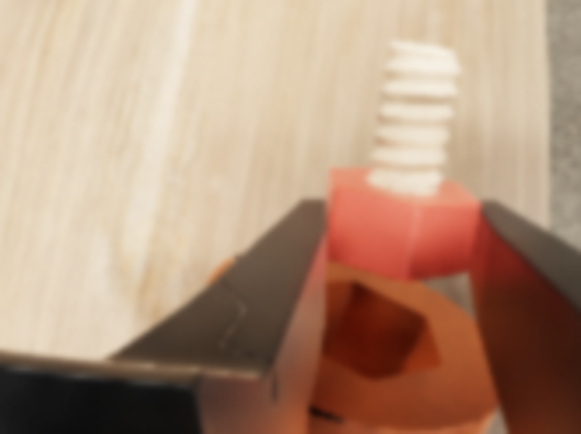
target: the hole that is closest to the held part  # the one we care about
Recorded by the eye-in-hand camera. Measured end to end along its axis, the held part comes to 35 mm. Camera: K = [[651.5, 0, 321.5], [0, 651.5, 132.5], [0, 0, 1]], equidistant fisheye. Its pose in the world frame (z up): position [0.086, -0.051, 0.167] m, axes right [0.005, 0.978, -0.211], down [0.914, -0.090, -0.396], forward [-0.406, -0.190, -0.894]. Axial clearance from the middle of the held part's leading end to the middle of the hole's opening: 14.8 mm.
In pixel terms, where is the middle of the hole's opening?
(361, 324)

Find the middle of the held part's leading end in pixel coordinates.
(390, 253)

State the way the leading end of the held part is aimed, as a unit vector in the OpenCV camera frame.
[-0.14, 0.98, 0.16]

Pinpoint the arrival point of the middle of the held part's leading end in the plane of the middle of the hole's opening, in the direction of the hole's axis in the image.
(362, 324)

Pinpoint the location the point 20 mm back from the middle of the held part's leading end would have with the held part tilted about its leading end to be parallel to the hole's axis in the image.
(431, 145)

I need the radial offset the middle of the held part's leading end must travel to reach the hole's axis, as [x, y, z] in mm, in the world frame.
[0.1, -0.2, 0.2]
